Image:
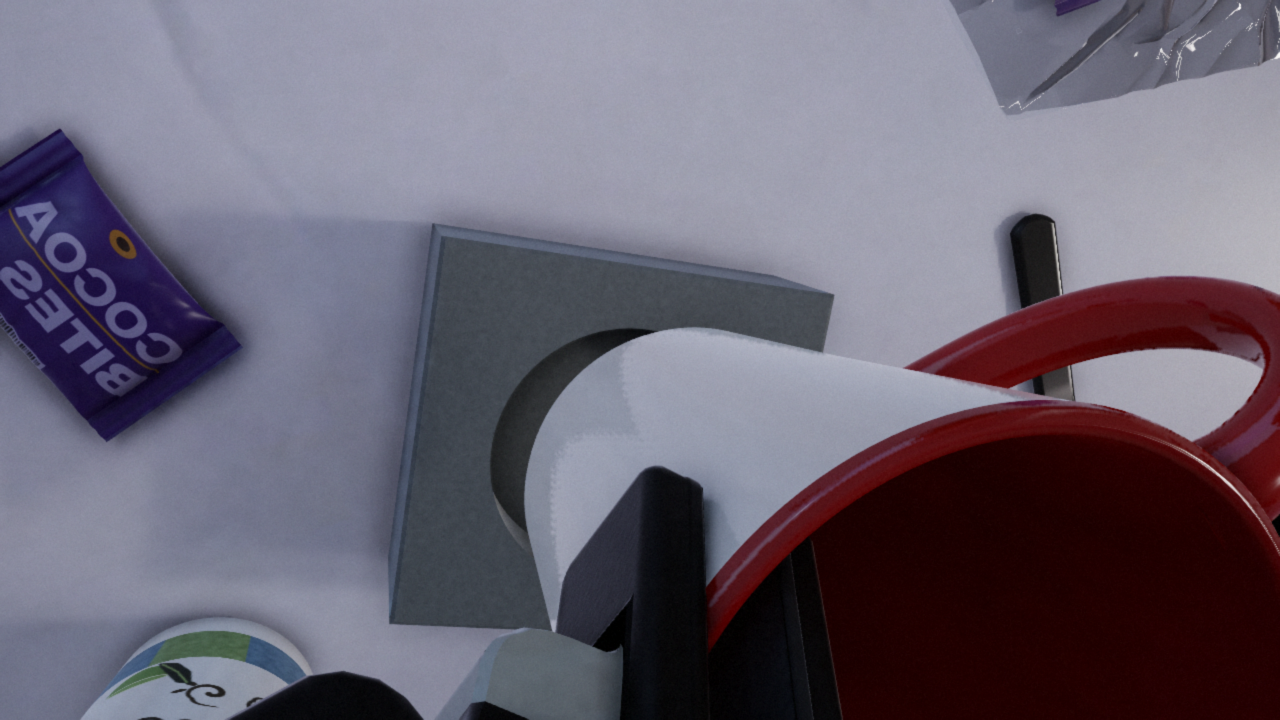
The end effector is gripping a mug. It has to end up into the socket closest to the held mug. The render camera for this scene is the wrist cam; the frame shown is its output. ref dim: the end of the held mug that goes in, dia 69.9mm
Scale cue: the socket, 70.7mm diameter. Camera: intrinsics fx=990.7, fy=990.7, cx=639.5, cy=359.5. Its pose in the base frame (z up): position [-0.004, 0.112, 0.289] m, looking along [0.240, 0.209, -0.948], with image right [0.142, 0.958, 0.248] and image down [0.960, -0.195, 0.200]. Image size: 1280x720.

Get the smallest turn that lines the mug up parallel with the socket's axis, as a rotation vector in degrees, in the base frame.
[2, 0, 0]
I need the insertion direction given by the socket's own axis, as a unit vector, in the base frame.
[0.00, 0.00, -1.00]
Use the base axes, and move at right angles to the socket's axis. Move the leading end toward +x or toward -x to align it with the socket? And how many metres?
0.012 m +x
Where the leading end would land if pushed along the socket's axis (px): [619, 415]
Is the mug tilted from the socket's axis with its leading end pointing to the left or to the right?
Left
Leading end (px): [678, 481]
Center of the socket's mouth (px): [624, 459]
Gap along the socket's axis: 0.054 m
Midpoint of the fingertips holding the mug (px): [682, 552]
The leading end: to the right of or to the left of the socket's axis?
Left
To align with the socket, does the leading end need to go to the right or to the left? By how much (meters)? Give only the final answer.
0.001 m right
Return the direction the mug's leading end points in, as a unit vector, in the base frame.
[0.00, -0.04, -1.00]
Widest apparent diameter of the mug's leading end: 312 px
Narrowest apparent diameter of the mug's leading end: 280 px
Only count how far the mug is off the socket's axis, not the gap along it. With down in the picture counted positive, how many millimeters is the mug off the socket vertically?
-12 mm
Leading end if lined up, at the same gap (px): [683, 535]
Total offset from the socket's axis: 0.012 m
